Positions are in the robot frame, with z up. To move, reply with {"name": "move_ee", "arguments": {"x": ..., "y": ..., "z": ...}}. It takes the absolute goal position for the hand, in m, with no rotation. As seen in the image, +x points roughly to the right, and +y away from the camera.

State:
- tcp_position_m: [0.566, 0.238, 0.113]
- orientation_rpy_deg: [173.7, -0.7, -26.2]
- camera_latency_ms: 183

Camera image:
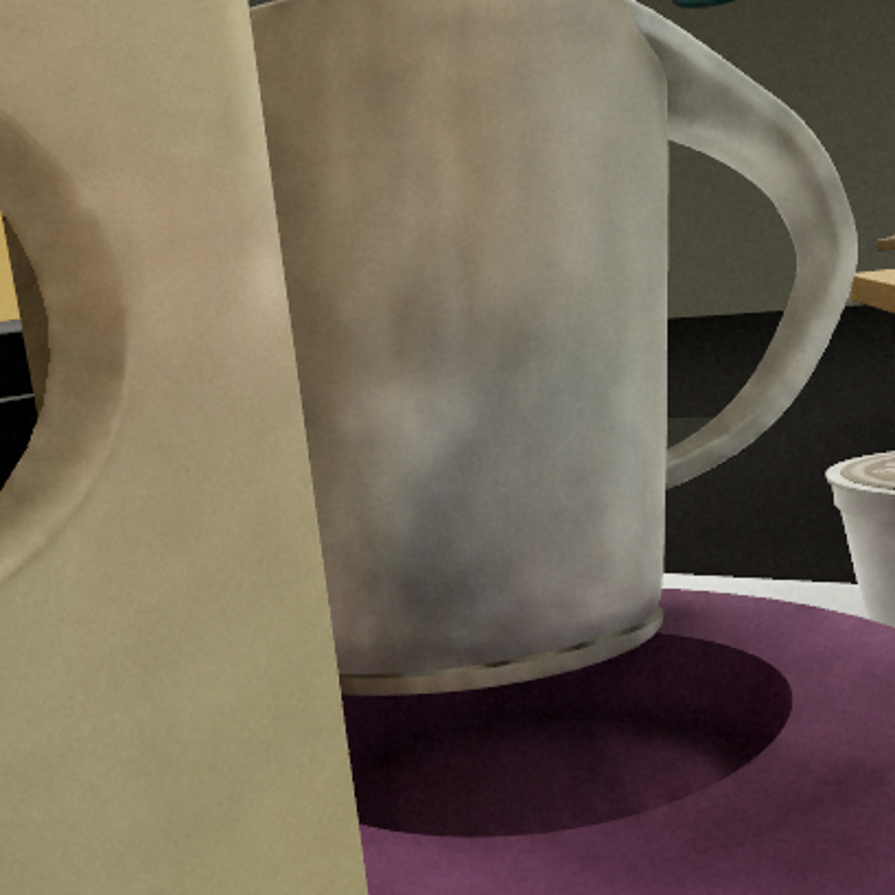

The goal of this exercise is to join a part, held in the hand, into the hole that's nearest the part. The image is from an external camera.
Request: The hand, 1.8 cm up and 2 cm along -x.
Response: {"name": "move_ee", "arguments": {"x": 0.546, "y": 0.238, "z": 0.131}}
